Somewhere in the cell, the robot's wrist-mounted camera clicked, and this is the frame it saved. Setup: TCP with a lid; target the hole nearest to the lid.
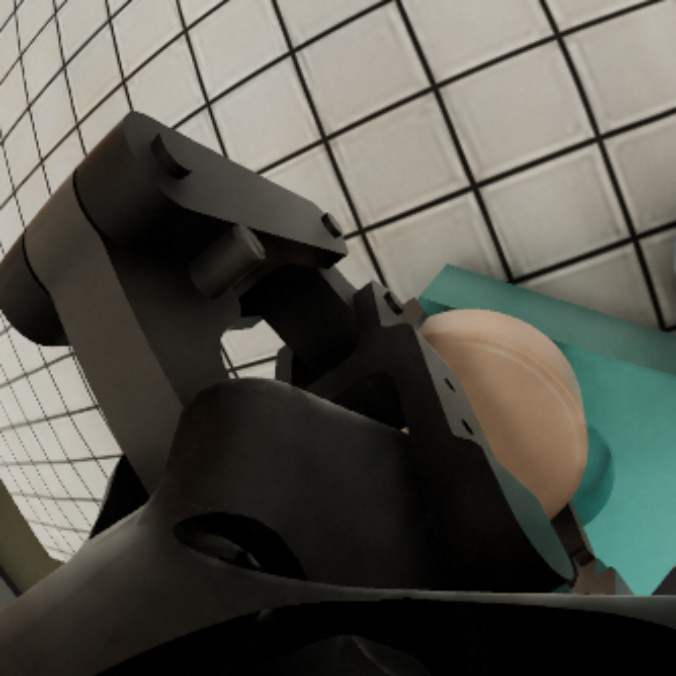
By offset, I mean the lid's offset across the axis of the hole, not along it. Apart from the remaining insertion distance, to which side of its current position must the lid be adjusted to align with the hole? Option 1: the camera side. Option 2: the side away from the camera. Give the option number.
2
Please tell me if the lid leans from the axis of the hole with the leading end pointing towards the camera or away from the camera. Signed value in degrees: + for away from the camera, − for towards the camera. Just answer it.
+7.0
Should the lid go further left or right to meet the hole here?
right
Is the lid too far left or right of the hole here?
left
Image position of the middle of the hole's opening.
(515, 479)
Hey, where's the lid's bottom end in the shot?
(474, 411)
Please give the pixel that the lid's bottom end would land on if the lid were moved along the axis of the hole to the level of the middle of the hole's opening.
(479, 397)
